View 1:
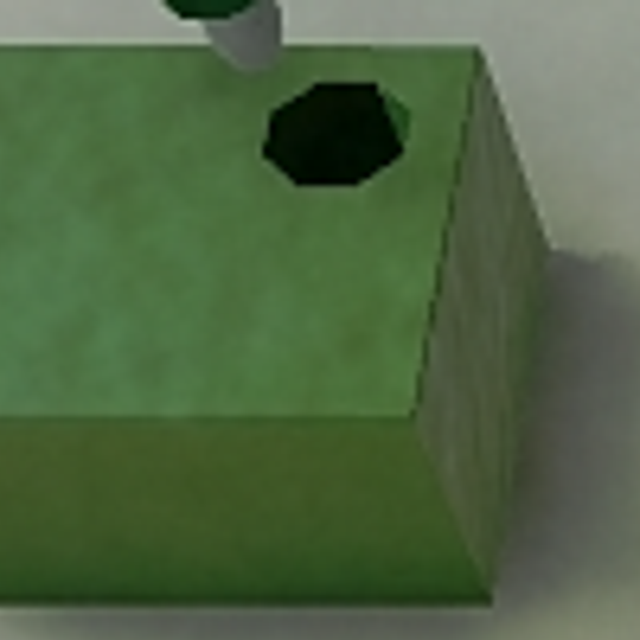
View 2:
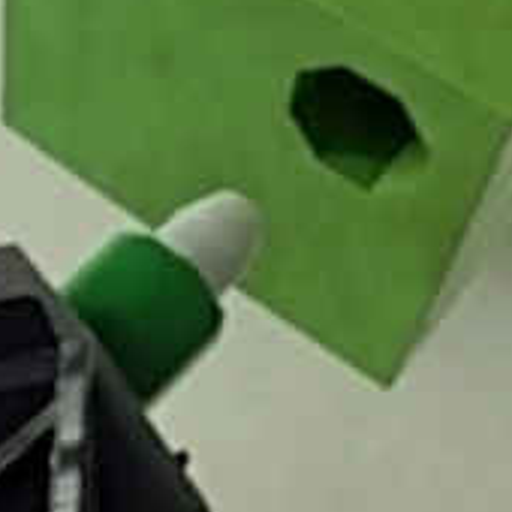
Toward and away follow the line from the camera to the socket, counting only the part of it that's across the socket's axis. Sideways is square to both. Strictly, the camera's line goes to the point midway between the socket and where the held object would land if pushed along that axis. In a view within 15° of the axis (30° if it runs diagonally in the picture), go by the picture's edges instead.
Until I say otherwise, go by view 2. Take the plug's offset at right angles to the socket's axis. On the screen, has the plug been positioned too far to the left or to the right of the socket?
It has been positioned too far to the left.
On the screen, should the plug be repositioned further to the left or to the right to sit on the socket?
It should be repositioned further to the right.
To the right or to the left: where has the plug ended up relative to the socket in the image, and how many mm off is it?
To the left, 3 mm
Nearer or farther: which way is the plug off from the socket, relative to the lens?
Farther
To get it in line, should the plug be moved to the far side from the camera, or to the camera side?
To the camera side, 3 mm.
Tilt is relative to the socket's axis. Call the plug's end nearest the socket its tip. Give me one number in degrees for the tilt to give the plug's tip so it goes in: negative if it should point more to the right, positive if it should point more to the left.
+2°
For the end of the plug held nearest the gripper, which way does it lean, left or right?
left
